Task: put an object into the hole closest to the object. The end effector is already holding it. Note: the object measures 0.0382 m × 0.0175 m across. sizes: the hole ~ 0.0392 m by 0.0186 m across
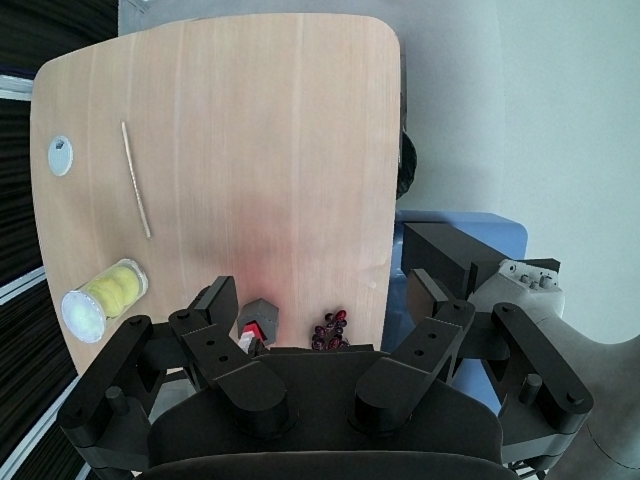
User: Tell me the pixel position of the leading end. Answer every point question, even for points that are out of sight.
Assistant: (255, 335)
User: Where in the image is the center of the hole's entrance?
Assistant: (256, 331)
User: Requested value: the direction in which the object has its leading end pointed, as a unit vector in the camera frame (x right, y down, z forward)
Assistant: [0.00, -0.20, 0.98]
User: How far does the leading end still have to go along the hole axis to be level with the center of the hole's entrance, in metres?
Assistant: Unclear from this far: roughly 0.0000 to 0.0380 m. A closer look would settle it.
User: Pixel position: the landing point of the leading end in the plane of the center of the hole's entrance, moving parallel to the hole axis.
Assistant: (256, 330)
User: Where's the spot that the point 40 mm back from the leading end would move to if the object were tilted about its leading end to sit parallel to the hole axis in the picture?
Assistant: (250, 350)
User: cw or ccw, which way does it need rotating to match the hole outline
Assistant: ccw
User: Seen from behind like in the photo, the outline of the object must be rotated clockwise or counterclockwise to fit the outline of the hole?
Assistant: counterclockwise
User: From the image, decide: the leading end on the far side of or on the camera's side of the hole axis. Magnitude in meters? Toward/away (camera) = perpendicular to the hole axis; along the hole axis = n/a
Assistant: camera's side, 0.0029 m
